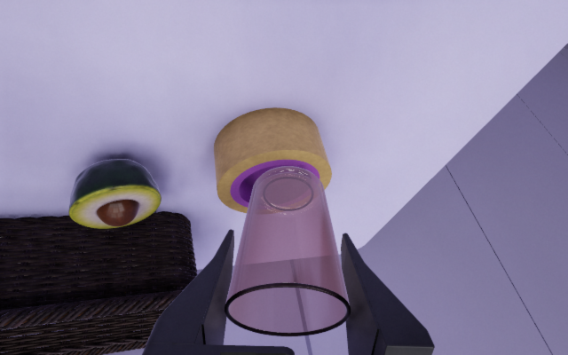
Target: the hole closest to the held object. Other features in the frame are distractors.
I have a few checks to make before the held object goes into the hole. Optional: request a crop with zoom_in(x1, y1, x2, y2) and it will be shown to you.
zoom_in(140, 100, 390, 350)
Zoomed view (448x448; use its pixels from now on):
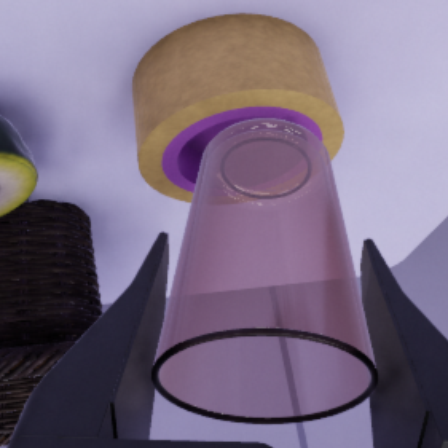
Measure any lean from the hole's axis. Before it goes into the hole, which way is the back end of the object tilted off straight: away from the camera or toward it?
The back end is tilted 13° toward the camera.
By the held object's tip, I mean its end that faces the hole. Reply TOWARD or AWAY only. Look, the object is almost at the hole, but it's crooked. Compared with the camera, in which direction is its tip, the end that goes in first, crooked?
AWAY
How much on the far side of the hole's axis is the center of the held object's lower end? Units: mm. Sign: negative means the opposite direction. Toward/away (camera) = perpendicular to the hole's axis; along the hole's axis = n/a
-5.6
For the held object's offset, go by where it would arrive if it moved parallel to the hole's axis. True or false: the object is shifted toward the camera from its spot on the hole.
True
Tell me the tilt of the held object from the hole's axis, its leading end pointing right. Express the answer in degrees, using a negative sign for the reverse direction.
10
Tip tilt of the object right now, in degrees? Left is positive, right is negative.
-10°
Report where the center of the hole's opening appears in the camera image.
[243, 156]
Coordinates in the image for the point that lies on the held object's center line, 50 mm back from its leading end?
[265, 261]
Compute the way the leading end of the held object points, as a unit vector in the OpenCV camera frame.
[0.02, -0.71, 0.70]
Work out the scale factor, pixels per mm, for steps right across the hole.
2.3
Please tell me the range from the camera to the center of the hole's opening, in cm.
25.3 cm
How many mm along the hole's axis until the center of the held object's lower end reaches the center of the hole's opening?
7.3 mm
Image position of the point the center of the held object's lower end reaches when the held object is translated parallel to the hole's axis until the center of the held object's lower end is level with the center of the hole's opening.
[262, 145]
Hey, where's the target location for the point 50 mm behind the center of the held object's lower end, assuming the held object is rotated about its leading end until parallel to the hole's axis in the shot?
[291, 271]
